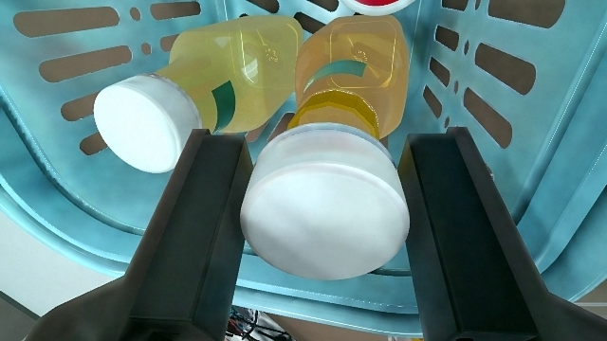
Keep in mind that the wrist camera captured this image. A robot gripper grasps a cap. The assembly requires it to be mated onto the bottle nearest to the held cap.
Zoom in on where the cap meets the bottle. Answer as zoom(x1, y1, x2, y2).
zoom(230, 10, 490, 270)
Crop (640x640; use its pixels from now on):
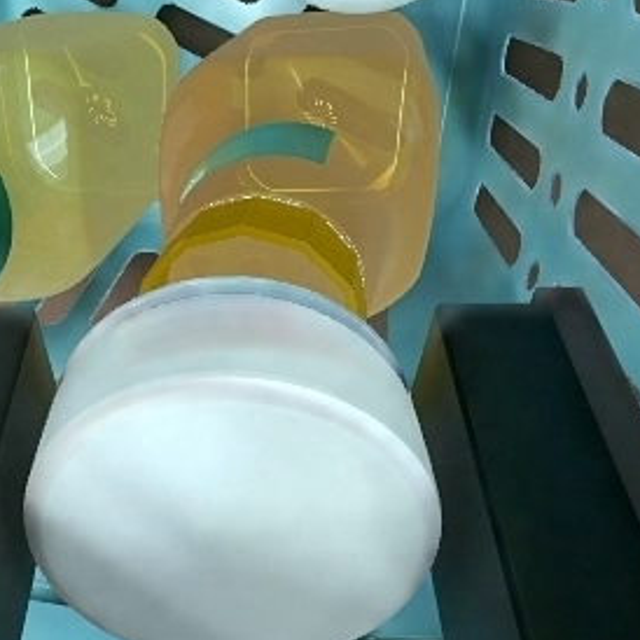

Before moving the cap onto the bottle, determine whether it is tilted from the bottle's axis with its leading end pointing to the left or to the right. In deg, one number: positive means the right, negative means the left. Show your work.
Leading end at (229, 433)
10 mm back along its center line: (228, 497)
If it were straight, that would be at (211, 491)
The difference has a component of 18.1 px to the right
At about 10.1 px/mm, that's 18.1 / 10.1 = 1.8 mm
Its back end leans asin(1.8 / 10) = 10° that way, so its leading end points to the left
=> -10

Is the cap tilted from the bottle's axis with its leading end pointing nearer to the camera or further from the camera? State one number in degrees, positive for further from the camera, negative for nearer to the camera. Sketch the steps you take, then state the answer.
Leading end at (229, 433)
10 mm back along its center line: (228, 497)
If it were straight, that would be at (211, 491)
The difference has a component of 1.6 px further from the camera
At about 7.54 px/mm, that's 1.6 / 7.54 = 0.2 mm
Its back end leans asin(0.2 / 10) = 1° that way, so its leading end points nearer to the camera
=> -1

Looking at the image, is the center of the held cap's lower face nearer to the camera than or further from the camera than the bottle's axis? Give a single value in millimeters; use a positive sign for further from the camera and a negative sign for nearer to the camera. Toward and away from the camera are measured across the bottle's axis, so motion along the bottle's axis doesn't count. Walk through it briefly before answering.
Leading end at (229, 433), bottle at (244, 338)
Gap along the axis ≈ 25.1 mm
Pushed straight on, it lands at (261, 330)
Its miss has a component of 13.2 px nearer to the camera
Scale that way ≈ 6.25 px/mm
Offset = 13.2 / 6.25 = 2.1 mm
=> -2.1
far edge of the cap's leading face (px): (190, 547)
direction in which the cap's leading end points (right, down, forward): [0.07, -0.59, 0.80]
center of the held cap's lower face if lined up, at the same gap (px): (208, 442)
